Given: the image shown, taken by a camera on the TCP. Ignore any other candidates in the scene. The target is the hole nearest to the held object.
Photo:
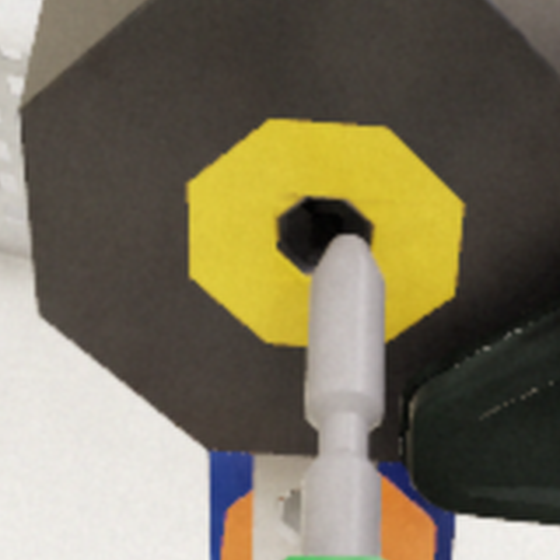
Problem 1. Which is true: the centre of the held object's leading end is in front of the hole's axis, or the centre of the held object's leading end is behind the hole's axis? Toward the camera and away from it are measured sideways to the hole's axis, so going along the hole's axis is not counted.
In front
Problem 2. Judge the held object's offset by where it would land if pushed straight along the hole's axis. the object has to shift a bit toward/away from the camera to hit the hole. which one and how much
away, 2.2 mm
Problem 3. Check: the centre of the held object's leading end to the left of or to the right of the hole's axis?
Right
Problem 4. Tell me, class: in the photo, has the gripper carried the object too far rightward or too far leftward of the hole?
It has carried it too far rightward.
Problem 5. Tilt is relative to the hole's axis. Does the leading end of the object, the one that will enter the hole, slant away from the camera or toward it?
toward
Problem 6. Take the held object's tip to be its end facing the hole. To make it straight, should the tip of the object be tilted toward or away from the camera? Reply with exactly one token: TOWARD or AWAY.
AWAY
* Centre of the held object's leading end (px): [348, 244]
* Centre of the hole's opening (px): [325, 239]
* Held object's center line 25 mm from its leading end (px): [341, 510]
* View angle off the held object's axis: 50.8 degrees
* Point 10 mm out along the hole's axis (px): [320, 319]
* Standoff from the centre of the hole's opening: 3.2 mm
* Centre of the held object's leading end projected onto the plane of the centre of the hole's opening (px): [350, 219]
